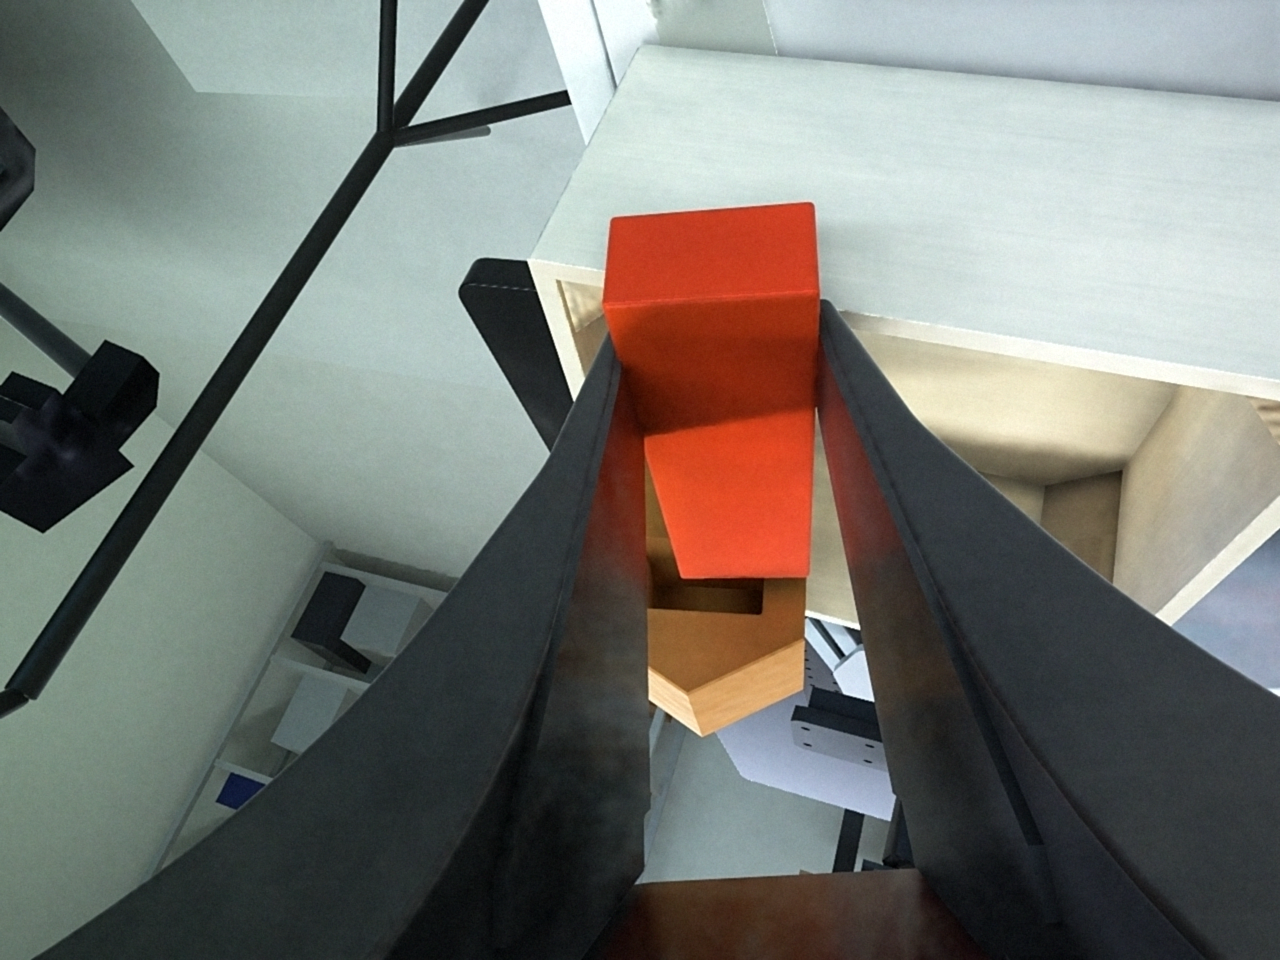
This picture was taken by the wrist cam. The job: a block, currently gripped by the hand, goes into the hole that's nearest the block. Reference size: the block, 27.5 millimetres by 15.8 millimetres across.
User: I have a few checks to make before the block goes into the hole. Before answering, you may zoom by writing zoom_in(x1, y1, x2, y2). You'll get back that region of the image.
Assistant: zoom_in(520, 320, 1000, 800)
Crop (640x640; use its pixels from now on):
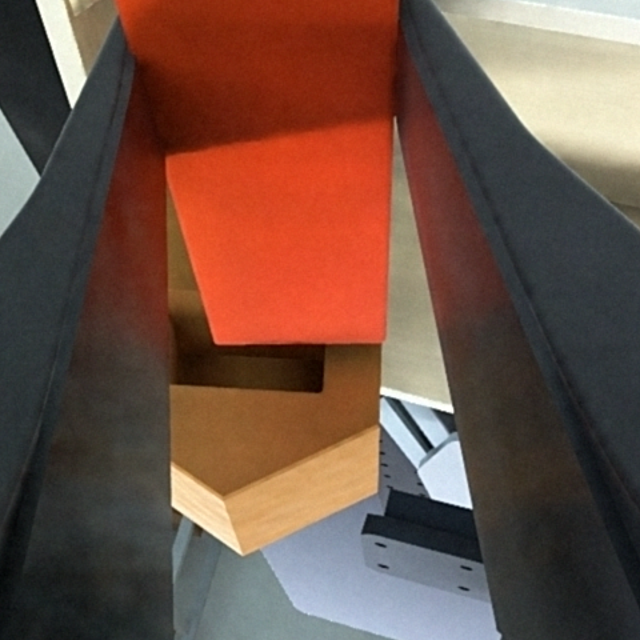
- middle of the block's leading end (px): x=298, y=300
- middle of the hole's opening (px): x=238, y=339
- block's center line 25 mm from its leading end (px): x=290, y=228
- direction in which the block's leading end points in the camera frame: [0.15, 0.48, 0.86]
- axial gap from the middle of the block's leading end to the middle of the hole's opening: 6.0 mm
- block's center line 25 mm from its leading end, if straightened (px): x=290, y=225
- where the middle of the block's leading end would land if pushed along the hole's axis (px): x=300, y=316
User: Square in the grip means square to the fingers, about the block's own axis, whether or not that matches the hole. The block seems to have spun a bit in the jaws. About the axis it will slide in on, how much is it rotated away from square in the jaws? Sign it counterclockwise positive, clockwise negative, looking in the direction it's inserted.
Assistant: -5°
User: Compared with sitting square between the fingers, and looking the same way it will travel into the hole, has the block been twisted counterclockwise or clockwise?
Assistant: clockwise
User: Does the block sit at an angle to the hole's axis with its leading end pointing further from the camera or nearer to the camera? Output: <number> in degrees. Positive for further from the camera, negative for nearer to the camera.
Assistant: 1
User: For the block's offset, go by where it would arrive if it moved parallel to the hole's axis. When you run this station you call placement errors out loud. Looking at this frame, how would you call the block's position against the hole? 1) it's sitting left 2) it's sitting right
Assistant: 2
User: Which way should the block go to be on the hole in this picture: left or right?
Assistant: left
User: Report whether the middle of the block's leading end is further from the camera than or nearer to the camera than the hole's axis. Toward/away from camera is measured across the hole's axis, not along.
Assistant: further
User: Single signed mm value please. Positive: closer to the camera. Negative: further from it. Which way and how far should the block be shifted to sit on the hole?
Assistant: 2.4
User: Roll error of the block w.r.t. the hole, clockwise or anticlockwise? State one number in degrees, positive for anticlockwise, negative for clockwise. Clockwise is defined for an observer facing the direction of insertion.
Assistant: 4
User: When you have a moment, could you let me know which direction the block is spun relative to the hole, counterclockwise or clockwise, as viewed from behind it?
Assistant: Counterclockwise
